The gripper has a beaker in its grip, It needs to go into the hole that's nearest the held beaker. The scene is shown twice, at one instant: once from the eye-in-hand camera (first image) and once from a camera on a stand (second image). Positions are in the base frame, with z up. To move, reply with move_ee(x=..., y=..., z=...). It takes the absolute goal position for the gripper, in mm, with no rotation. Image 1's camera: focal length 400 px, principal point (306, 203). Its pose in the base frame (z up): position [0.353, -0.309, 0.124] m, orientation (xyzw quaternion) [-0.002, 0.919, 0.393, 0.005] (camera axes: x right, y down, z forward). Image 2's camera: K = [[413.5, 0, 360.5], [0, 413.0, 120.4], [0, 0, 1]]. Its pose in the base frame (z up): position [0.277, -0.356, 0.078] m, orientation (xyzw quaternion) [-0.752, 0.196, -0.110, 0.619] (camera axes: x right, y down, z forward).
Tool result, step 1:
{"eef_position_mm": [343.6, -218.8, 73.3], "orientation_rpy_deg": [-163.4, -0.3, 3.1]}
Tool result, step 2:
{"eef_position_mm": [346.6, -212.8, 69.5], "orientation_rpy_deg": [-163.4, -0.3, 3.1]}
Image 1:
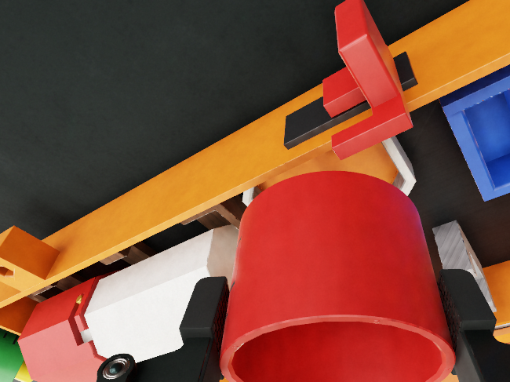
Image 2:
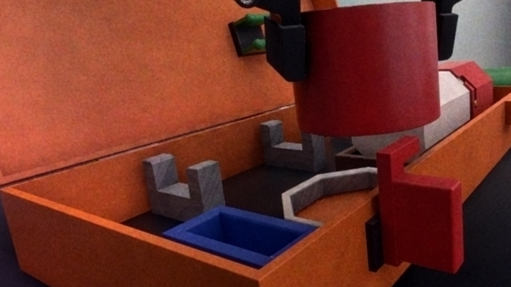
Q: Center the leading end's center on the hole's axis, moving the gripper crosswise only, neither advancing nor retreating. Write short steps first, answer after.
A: Now at [346.6, -212.8, 69.5]
Move by [-0.6, 16.5, 0.0]
x: 346.6 - 0.6 = 346.0
y: -212.8 + 16.5 = -196.3
z: 69.5 + 0.0 = 69.5
Final answer: move_ee(x=346.0, y=-196.3, z=69.5)
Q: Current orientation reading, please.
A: [-163.4, -0.3, 3.1]
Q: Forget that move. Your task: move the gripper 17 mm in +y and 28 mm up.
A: move_ee(x=346.6, y=-195.8, z=97.5)
